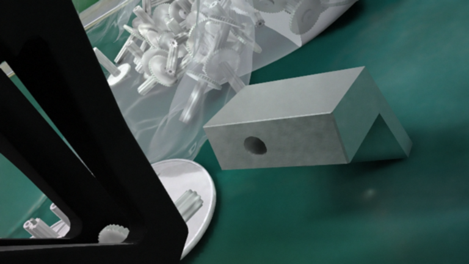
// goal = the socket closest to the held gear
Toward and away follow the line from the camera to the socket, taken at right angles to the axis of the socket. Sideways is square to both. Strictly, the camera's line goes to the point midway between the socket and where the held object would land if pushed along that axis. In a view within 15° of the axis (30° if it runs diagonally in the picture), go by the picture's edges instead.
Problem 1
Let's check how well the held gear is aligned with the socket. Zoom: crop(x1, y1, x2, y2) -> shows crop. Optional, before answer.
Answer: crop(140, 110, 280, 250)
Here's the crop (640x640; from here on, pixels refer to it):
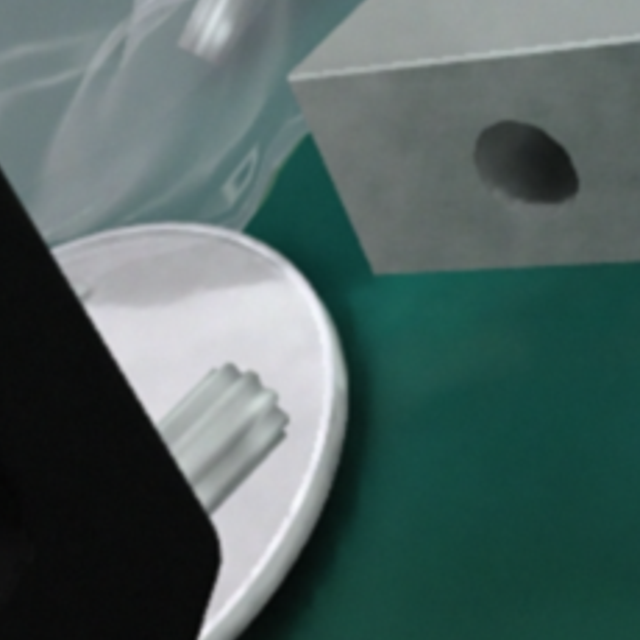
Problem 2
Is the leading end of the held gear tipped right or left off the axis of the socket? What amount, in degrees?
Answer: Right, 3 deg
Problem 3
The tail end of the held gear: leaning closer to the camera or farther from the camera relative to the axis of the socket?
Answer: Farther
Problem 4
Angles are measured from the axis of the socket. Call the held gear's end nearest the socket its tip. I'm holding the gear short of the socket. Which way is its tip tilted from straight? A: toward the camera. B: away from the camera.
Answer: A
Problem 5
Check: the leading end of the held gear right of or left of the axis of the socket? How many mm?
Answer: Left, 3.7 mm
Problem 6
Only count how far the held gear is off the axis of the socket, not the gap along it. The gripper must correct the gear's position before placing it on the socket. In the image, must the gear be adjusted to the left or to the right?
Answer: To the right
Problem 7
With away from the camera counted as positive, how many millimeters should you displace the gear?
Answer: 1.0 mm
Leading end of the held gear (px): (248, 403)
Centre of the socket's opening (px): (525, 170)
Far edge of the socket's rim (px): (498, 202)
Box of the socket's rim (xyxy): [473, 120, 578, 220]
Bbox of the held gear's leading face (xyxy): [208, 362, 289, 444]
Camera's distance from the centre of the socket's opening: 17.0 cm
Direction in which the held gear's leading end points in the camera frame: [0.54, -0.52, 0.66]
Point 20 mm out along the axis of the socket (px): (384, 338)
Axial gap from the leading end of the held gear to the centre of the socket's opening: 31.8 mm
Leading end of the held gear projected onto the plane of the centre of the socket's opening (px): (492, 127)
